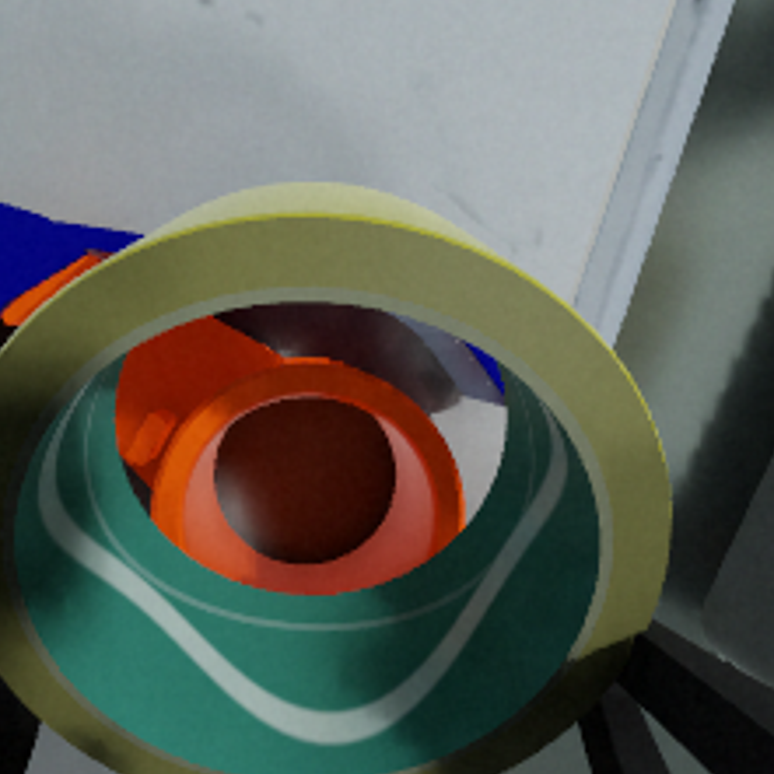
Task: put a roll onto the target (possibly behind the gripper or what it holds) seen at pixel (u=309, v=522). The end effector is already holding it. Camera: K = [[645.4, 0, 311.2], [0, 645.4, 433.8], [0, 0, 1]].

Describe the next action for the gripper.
Swing the roll's rear end 17.9° toward the top of the picture, pivoting on its leading end. Move the roll 23 mm toward the bottom of the picture. Then push it straight on.
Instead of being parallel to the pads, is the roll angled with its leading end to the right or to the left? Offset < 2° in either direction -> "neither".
neither
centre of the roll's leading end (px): [310, 439]
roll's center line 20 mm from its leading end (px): [308, 490]
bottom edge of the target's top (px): [309, 671]
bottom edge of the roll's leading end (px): [310, 627]
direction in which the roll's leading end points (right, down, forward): [0.01, -0.42, 0.91]
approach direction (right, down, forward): [-0.03, -0.12, 0.99]
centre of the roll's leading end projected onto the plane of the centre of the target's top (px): [307, 426]
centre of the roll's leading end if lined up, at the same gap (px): [311, 551]
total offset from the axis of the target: 23 mm
